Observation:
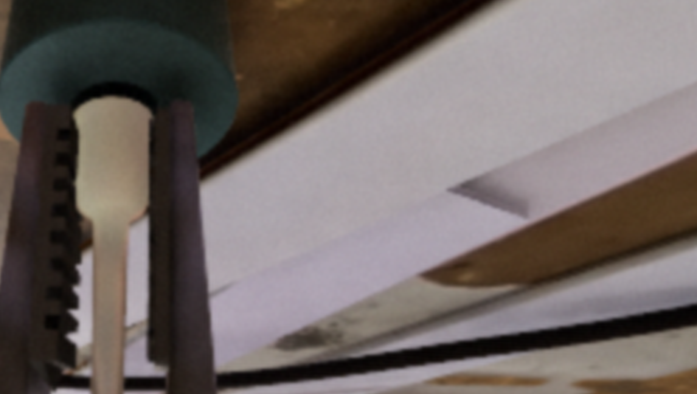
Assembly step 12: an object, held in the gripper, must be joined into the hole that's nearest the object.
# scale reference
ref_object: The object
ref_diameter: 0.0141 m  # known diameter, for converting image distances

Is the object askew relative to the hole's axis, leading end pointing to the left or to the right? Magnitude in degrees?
Left, 1°
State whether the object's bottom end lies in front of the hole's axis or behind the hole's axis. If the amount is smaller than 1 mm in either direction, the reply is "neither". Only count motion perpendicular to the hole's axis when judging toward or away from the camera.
neither
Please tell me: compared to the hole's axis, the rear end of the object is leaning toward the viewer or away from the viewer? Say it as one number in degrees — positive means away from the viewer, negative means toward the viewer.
7
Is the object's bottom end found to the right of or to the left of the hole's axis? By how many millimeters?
Left, 0.3 mm
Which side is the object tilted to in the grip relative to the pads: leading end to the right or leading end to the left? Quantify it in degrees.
Left, 1°
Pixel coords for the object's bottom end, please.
(112, 118)
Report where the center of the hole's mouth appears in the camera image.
(114, 111)
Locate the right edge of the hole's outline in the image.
(160, 113)
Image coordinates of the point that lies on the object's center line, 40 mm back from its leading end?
(107, 342)
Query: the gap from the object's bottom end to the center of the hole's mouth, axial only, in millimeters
1.9 mm
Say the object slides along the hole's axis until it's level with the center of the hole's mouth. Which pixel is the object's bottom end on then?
(113, 111)
